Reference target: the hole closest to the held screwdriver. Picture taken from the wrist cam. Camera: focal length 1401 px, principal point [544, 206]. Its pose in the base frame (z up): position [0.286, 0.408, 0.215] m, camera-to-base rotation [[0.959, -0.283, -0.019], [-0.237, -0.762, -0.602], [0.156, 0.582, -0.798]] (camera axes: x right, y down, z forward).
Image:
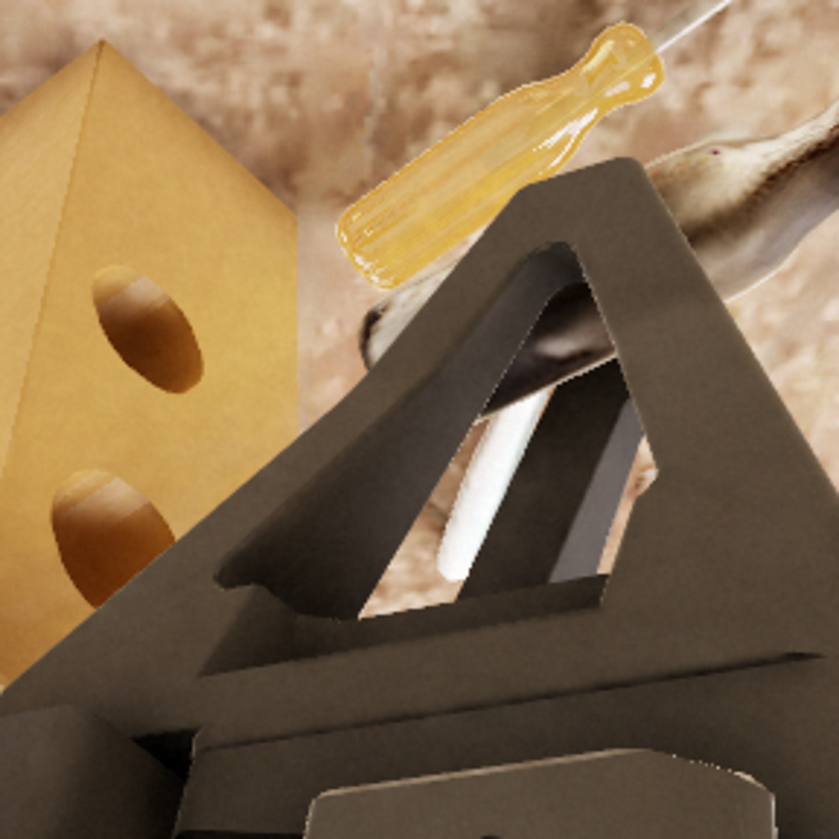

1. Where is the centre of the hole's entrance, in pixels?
[121, 549]

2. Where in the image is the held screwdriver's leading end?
[381, 382]

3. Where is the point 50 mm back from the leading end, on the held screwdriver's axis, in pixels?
[777, 184]

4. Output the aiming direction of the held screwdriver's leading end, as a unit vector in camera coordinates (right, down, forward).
[-0.88, 0.45, 0.16]

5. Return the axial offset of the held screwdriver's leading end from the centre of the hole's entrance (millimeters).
36 mm

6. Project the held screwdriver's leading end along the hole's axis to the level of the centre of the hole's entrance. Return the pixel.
[149, 534]

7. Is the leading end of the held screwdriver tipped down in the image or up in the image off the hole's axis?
up

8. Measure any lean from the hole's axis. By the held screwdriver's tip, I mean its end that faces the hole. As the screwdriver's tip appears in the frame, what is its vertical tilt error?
Tip tilted up

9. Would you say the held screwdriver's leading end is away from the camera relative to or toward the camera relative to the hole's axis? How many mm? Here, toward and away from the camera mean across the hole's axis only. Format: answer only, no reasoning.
away, 6 mm

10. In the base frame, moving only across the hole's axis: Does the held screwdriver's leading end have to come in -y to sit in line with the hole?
no

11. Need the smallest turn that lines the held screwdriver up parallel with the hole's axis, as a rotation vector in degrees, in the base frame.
[0, 0, 8]

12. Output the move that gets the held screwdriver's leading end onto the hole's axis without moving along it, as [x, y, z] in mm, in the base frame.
[-1.4, 3.6, 4.6]

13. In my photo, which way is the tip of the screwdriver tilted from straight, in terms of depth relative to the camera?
Toward the camera

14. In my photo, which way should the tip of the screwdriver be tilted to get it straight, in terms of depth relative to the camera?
Away from the camera
